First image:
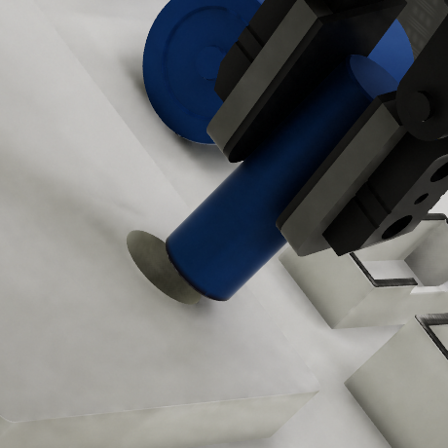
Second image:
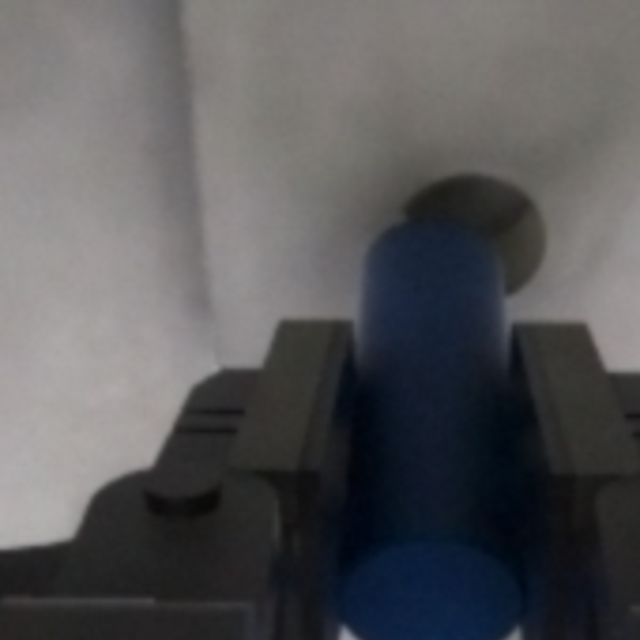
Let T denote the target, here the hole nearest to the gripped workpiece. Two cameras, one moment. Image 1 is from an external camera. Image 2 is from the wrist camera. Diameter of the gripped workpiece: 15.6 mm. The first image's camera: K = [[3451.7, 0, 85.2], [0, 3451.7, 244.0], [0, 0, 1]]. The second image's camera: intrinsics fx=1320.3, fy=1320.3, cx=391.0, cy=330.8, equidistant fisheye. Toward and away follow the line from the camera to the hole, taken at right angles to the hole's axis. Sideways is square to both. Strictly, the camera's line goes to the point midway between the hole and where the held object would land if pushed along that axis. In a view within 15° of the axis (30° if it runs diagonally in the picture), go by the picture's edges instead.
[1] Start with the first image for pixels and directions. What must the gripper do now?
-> Move the gripped workpiece 4.5 mm toward the top of the picture. Then slide it straight in.
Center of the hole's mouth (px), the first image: (164, 266)
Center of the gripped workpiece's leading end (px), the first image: (197, 269)
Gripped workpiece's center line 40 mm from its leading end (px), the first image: (346, 121)
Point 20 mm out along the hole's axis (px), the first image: (237, 192)
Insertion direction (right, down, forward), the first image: [-0.64, 0.65, 0.41]
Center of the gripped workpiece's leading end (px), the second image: (432, 275)
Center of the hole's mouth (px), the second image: (469, 242)
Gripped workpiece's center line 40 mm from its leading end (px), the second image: (431, 529)
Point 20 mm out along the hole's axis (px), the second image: (475, 351)
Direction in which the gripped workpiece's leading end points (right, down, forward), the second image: [0.03, -0.58, 0.82]
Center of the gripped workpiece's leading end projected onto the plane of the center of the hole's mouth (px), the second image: (431, 255)
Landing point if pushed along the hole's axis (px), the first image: (182, 284)

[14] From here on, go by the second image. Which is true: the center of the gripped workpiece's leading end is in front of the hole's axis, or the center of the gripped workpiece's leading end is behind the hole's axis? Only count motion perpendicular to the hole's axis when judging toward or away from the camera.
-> Behind

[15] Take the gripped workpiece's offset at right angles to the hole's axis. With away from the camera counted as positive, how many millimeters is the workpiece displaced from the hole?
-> 1.5 mm
